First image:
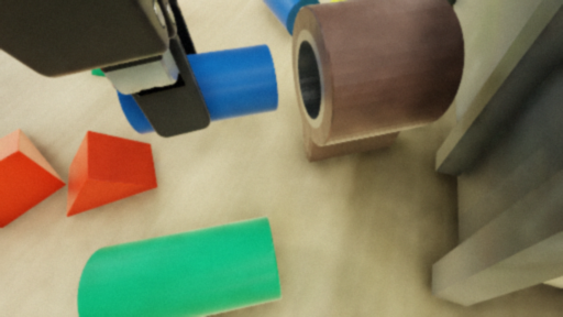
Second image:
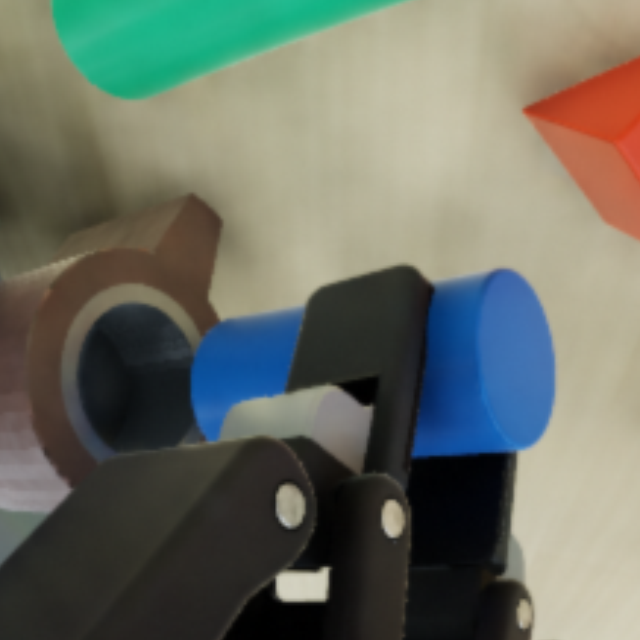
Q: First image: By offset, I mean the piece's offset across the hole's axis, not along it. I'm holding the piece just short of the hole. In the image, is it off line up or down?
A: up
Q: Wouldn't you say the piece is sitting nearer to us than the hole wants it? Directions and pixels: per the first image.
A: No
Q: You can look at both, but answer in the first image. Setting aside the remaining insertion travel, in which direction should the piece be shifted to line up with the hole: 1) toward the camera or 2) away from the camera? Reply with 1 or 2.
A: 1
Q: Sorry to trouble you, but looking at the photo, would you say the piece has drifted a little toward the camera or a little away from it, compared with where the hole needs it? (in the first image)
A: away
